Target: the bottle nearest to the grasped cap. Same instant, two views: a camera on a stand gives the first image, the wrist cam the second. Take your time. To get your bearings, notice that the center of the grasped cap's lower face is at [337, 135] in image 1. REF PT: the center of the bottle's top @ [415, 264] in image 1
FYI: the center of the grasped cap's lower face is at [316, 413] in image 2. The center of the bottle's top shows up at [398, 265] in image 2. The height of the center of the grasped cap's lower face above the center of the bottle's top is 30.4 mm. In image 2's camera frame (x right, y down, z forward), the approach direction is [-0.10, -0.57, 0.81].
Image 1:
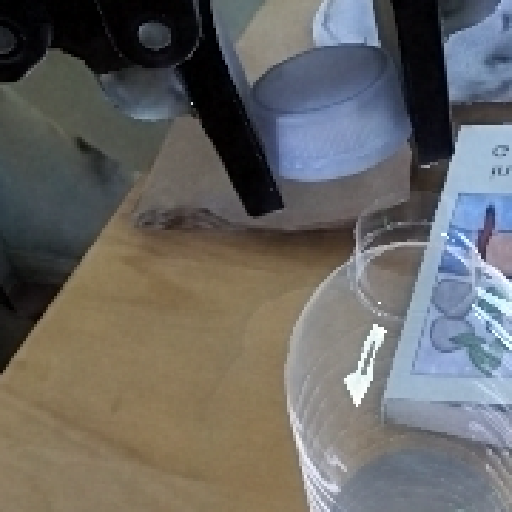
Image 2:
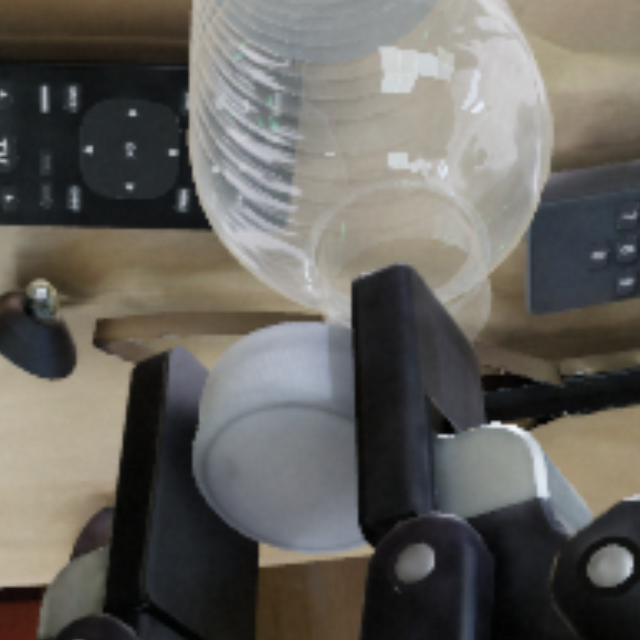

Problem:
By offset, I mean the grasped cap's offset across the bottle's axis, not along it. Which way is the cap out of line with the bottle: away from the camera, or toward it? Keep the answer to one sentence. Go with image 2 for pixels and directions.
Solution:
It is out of line toward the camera.
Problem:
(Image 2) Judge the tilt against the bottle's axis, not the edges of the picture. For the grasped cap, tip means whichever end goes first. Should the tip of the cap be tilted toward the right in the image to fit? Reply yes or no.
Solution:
no
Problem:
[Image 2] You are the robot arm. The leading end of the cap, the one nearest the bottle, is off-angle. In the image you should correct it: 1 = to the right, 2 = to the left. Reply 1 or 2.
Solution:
2
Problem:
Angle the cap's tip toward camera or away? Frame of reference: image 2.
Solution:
toward
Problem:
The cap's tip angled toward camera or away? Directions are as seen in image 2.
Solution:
away
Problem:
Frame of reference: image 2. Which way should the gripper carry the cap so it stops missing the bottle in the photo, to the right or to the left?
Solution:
It should carry it to the right.
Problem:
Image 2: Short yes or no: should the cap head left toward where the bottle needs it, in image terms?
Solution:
No
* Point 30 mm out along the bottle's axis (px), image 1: [414, 149]
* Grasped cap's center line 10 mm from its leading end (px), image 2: [305, 467]
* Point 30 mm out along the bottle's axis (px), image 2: [429, 405]
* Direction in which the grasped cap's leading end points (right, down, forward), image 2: [0.10, -0.54, 0.84]
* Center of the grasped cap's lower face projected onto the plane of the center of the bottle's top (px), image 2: [300, 268]
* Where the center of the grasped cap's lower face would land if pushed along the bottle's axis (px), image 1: [349, 251]
